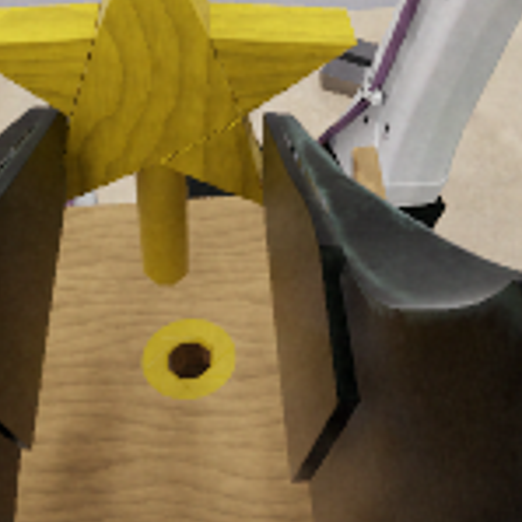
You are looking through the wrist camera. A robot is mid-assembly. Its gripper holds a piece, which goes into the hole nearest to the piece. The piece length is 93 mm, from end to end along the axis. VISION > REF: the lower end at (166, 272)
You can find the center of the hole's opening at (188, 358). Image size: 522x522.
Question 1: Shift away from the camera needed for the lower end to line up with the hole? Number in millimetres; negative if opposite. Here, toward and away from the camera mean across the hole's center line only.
-4.4

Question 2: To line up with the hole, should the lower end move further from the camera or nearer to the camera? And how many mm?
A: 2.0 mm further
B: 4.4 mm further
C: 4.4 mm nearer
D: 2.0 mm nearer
C

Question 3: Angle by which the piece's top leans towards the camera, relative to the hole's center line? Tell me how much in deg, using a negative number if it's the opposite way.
-1

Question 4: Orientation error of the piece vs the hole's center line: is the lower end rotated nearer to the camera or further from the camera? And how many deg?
1° nearer

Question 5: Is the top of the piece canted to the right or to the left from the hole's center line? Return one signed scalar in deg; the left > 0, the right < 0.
-8

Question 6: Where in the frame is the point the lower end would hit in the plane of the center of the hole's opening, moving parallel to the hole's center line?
(188, 343)

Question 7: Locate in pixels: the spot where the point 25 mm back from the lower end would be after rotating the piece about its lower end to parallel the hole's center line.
(146, 205)
